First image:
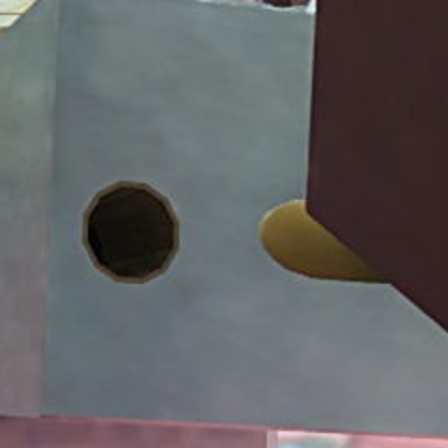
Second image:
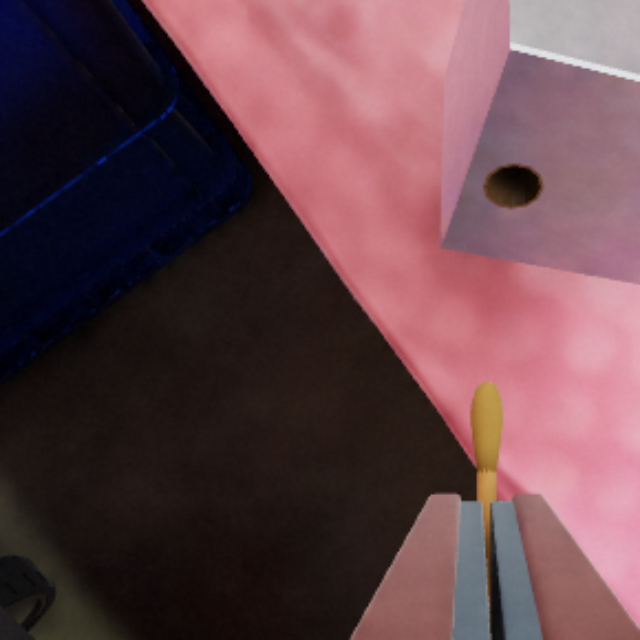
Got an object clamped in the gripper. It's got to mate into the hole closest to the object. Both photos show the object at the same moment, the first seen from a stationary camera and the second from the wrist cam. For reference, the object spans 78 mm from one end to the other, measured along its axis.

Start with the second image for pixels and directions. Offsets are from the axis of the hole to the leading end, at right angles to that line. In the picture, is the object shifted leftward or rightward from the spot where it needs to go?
It's shifted leftward.

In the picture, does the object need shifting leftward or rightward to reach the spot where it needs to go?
It needs shifting rightward.

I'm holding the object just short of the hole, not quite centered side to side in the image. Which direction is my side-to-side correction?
Rightward.

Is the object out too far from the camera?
Yes

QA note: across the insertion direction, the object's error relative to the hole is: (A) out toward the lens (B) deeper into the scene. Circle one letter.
B

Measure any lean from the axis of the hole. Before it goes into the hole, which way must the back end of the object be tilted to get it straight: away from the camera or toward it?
The back end must be tilted 14.2° toward the camera.

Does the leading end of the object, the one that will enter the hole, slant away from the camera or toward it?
toward

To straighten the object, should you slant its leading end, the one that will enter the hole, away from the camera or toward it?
away
